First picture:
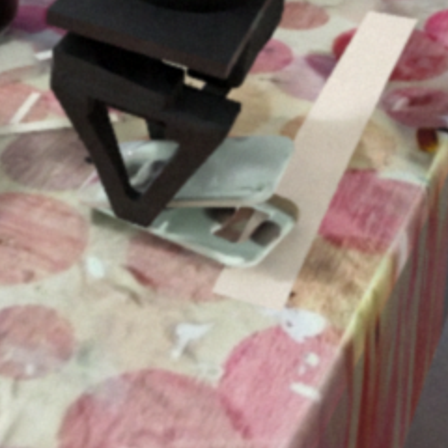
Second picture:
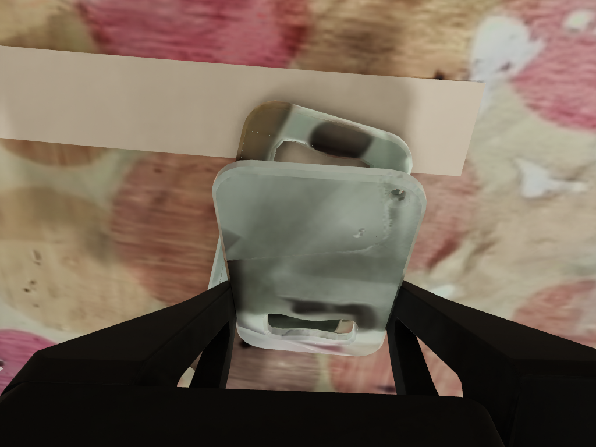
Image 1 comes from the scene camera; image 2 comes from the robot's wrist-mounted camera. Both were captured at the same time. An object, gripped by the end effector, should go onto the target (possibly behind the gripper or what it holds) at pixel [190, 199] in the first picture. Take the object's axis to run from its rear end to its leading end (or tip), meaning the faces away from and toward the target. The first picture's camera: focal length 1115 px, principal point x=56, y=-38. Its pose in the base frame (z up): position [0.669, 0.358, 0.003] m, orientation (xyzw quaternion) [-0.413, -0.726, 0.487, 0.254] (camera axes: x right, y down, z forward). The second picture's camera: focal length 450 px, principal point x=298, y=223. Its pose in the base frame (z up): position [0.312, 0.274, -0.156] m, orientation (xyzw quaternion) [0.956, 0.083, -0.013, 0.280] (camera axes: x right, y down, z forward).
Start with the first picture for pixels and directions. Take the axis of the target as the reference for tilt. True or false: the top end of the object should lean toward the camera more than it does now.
True

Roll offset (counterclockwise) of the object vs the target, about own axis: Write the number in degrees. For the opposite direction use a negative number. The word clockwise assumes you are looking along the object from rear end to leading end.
+13

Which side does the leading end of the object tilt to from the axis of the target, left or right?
Right

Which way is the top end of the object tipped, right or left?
It's tipped left.

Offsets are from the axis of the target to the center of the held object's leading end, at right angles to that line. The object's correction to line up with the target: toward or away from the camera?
Away

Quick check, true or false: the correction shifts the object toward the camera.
False
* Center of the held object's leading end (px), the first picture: x=186, y=176
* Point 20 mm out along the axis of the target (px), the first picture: x=190, y=158
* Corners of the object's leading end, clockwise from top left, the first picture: x=117, y=149, x=300, y=142, x=268, y=207, x=71, y=209
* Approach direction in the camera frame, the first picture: [0.03, 0.92, 0.40]
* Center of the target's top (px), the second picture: x=298, y=242
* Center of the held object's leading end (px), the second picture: x=313, y=273
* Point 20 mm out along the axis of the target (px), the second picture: x=292, y=283
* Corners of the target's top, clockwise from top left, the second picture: x=248, y=94, x=425, y=144, x=333, y=348, x=202, y=316
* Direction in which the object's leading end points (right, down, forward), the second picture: [0.09, -0.74, 0.67]
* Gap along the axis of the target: 15 mm
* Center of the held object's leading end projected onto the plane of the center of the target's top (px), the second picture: x=315, y=243
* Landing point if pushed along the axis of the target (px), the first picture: x=185, y=206
